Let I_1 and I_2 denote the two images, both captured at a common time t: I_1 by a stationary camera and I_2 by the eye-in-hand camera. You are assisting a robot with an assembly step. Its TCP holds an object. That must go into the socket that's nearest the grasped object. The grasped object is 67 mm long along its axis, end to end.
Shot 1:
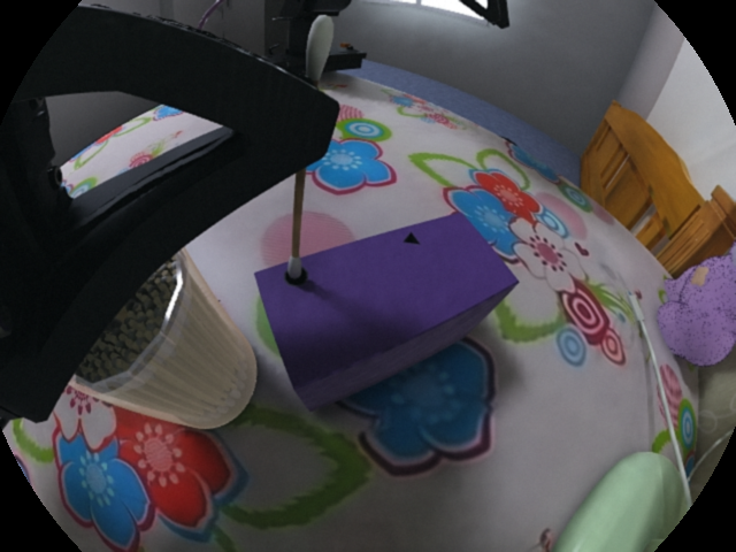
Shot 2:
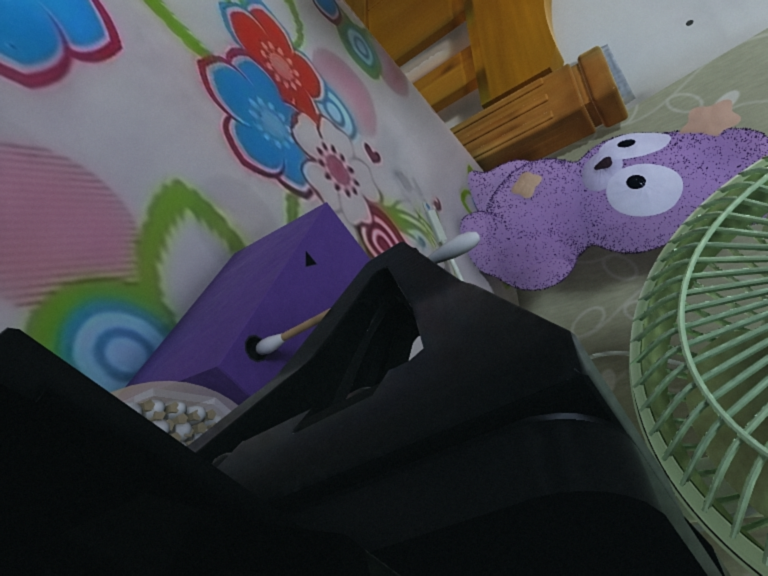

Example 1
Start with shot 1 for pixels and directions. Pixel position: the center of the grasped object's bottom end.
(294, 276)

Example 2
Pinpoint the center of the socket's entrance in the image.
(296, 275)

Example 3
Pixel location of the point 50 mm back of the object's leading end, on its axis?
(308, 104)

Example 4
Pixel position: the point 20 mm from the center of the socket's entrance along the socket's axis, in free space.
(288, 229)

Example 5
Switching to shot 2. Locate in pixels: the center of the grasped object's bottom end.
(257, 350)

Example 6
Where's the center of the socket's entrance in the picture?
(256, 348)

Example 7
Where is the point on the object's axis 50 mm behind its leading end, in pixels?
(412, 270)

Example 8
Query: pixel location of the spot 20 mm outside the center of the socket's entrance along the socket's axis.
(309, 327)

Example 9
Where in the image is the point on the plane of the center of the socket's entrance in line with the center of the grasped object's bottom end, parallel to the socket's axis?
(256, 351)

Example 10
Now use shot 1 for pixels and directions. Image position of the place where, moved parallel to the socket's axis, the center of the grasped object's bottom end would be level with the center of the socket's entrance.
(294, 277)

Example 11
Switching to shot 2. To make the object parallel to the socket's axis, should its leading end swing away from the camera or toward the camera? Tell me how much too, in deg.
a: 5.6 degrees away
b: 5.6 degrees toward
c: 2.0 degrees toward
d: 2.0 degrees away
a

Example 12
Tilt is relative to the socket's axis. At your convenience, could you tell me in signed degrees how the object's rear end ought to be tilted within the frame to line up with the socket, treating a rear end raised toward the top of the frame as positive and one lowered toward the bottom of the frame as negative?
-4.8°

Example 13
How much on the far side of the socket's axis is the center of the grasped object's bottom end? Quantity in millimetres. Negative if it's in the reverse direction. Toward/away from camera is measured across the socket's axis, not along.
-0.2
